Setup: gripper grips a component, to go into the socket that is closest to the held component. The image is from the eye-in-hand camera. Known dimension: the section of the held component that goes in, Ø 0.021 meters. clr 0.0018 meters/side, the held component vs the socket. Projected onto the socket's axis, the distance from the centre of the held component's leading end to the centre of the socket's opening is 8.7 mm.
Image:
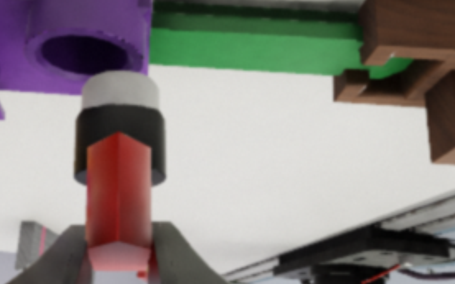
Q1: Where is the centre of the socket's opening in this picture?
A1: (84, 60)
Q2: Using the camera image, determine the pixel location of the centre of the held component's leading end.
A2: (120, 85)
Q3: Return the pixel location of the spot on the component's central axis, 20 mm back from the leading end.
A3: (120, 155)
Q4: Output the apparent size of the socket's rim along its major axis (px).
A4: 94 px
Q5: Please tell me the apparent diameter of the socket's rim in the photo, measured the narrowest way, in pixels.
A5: 43 px
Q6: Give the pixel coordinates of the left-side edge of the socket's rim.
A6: (36, 55)
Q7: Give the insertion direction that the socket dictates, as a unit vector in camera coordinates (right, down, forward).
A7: [0.08, -0.94, 0.33]
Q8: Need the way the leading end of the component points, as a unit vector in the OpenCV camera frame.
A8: [0.01, -0.95, 0.33]
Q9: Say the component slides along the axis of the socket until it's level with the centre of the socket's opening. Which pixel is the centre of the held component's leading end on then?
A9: (123, 56)
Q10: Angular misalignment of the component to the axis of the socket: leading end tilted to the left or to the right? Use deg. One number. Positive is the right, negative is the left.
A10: -4
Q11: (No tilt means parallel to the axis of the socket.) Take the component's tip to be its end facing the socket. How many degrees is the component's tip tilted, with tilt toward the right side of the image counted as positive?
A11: -4°
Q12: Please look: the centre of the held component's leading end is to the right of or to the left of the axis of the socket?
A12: Right
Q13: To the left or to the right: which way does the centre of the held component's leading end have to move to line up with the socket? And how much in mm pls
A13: Left, 11 mm
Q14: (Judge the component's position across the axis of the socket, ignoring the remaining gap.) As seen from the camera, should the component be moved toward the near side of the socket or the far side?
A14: far
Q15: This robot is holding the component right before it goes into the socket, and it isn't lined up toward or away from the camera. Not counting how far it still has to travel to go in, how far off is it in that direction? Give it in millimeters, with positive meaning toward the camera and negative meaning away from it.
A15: +5 mm
